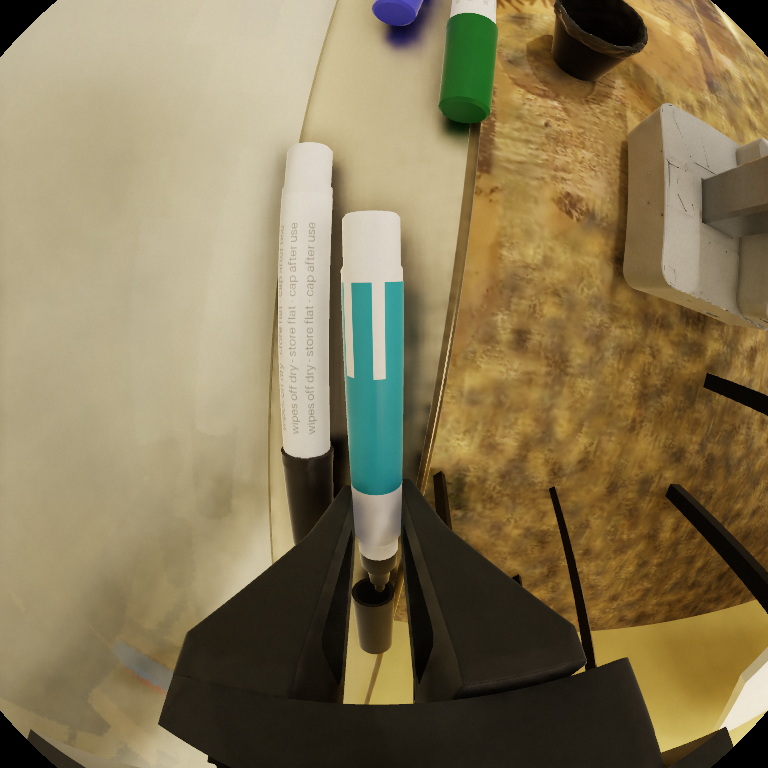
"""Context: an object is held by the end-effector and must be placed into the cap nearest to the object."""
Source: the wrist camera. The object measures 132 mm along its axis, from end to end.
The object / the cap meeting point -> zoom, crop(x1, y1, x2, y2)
crop(350, 540, 450, 640)
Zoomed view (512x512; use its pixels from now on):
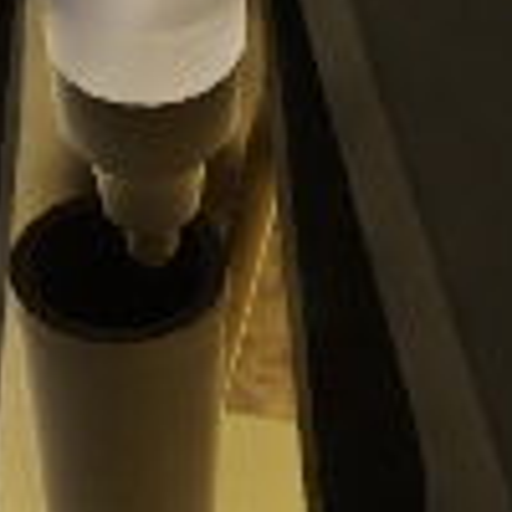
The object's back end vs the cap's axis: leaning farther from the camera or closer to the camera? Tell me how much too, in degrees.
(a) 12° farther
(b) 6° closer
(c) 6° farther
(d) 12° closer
b
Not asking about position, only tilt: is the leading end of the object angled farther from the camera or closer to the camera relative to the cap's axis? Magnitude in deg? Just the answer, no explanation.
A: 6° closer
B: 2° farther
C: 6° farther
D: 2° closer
C
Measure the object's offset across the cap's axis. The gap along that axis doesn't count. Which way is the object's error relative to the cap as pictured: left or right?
Right
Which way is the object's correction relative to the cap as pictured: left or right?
Left
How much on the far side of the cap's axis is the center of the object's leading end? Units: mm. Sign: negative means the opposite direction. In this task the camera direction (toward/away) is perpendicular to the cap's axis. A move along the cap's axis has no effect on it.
-2.1
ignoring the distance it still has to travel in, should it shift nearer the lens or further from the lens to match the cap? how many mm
further from the lens, 2.1 mm
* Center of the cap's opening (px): (118, 264)
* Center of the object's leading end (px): (152, 259)
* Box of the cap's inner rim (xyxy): [29, 204, 207, 328]
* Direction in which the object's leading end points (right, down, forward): [0.01, 0.94, 0.33]
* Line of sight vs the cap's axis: 42°
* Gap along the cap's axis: 2.8 mm
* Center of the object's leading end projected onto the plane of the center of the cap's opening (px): (153, 282)
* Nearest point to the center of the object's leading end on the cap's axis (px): (117, 241)
